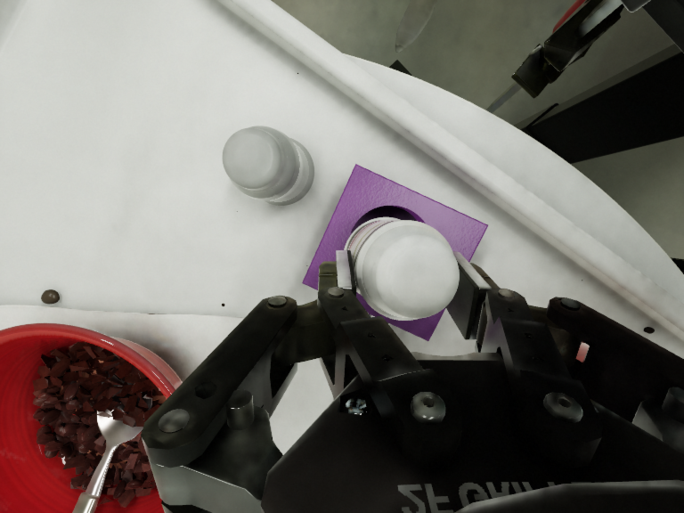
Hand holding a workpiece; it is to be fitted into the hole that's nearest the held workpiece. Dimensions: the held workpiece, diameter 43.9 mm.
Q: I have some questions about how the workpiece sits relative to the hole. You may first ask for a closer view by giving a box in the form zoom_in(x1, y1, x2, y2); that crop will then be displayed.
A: zoom_in(290, 140, 490, 340)
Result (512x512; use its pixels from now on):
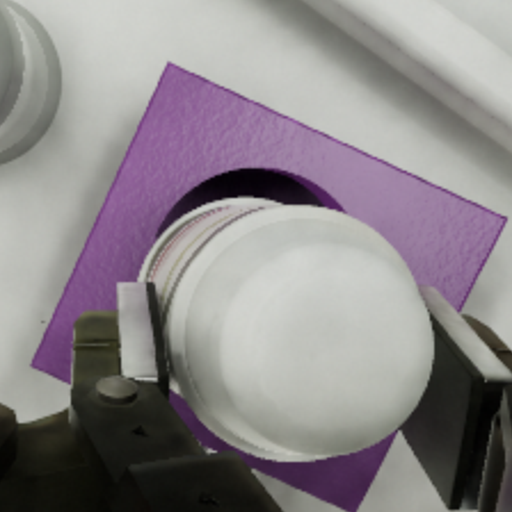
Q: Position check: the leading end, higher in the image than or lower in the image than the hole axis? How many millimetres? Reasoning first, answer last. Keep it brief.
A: Leading end at x=242, y=306, hole at x=255, y=276
Gap along the axis ≈ 6.6 mm
Pushed straight in, it lands at x=240, y=302
Its miss has a component of 26.0 px toward the bottom of the picture
Scale that way ≈ 4.74 px/mm
Offset = 26.0 / 4.74 = 5.5 mm
=> lower, 5.5 mm
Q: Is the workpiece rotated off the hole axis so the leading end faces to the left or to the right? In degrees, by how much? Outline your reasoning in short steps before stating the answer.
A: Leading end at x=242, y=306
50 mm back along its center line: x=297, y=334
If it were straight, that would be at x=261, y=351
The difference has a component of 35.6 px to the right
At about 6.66 px/mm, that's 35.6 / 6.66 = 5.3 mm
Its rear end leans asin(5.3 / 50) = 6° that way, so its leading end points to the left
=> left, 6 degrees
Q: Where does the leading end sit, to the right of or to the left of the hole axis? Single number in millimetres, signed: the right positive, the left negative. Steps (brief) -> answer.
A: Leading end at x=242, y=306, hole at x=255, y=276
Gap along the axis ≈ 6.6 mm
Pushed straight in, it lands at x=240, y=302
Its miss has a component of 15.2 px to the left
Scale that way ≈ 4.82 px/mm
Offset = 15.2 / 4.82 = 3.2 mm
=> -3.2
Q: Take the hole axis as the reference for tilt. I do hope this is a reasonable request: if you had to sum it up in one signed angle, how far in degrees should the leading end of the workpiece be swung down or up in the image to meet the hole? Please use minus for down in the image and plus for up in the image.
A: +3°
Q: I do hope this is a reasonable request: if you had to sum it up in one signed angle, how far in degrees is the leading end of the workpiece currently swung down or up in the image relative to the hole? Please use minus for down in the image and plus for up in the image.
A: -3°
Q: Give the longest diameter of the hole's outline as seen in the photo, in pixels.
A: 218 px
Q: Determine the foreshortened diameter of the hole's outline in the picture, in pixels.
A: 213 px
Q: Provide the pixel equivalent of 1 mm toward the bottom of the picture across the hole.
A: 4.8
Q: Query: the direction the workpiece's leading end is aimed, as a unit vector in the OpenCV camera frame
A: [-0.05, -0.08, 1.00]
